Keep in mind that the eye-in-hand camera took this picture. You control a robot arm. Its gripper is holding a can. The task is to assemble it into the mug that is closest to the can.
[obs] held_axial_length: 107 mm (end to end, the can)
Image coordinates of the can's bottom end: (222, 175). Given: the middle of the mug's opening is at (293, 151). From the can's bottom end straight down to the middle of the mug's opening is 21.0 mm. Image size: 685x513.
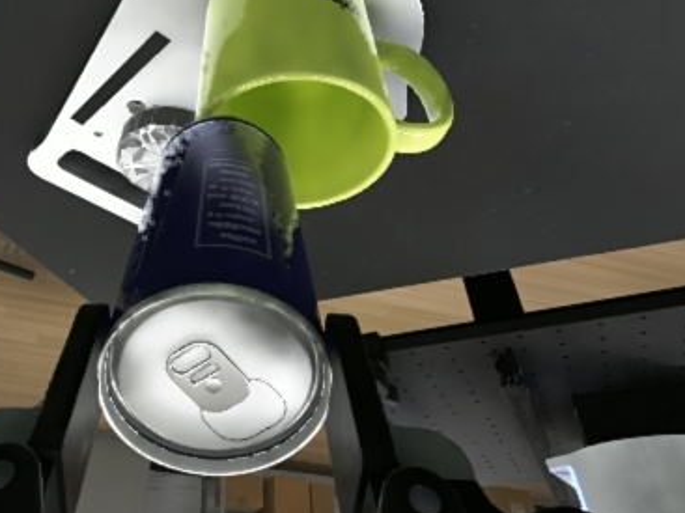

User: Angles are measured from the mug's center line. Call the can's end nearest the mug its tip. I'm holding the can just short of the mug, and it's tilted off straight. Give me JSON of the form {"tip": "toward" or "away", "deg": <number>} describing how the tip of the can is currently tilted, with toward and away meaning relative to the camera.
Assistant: {"tip": "away", "deg": 25.7}
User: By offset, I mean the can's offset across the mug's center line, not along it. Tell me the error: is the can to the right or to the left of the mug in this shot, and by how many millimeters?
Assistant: To the left, 28.6 millimeters
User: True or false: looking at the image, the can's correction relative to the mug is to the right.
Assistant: True
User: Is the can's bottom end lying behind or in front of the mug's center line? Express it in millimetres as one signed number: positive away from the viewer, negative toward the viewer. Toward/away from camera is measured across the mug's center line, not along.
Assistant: -9.9
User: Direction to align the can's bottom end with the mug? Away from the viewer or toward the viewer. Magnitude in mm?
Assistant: 9.9 mm away
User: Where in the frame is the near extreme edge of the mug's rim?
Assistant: (297, 80)
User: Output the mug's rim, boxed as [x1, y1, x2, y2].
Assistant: [200, 81, 389, 206]
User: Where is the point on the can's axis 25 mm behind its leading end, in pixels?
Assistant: (221, 206)
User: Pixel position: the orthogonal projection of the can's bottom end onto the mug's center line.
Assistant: (296, 191)
